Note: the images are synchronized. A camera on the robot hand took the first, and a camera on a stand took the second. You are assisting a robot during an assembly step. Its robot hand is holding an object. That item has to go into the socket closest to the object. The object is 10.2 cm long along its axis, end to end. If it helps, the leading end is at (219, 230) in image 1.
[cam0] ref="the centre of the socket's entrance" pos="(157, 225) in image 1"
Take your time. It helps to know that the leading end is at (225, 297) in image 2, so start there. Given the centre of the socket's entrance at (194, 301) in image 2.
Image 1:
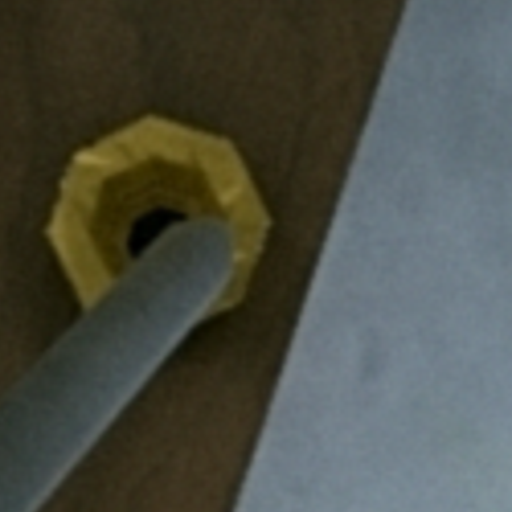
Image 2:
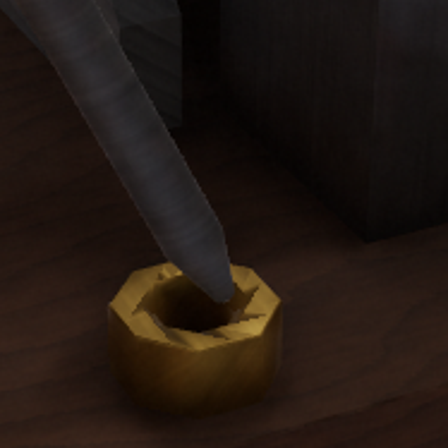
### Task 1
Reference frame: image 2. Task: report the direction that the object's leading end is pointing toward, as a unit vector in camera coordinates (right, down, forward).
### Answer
[0.48, 0.76, 0.44]
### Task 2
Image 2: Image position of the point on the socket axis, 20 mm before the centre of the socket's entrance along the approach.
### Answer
(194, 122)
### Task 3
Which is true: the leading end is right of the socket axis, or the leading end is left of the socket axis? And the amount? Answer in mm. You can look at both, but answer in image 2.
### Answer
3.0 mm right
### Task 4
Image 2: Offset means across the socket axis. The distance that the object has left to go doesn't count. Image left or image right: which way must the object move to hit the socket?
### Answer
Image left
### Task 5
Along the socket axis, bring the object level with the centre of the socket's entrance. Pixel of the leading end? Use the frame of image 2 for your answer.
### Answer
(225, 322)
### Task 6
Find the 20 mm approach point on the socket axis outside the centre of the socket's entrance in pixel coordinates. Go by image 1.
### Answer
(155, 219)
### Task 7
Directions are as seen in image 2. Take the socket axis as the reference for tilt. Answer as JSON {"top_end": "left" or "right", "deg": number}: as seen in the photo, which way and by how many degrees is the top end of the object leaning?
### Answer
{"top_end": "left", "deg": 25.6}
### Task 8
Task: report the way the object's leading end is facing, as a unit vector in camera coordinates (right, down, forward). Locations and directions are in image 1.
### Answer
[0.37, -0.28, 0.89]
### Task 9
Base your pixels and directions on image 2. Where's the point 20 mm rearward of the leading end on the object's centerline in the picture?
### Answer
(131, 134)
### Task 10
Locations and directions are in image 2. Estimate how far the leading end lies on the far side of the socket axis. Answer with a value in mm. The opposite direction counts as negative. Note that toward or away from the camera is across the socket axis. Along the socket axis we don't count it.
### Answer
-3.7
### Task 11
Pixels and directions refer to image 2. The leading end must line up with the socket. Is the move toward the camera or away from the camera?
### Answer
away
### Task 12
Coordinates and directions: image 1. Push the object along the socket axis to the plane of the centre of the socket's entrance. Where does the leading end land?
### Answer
(219, 231)
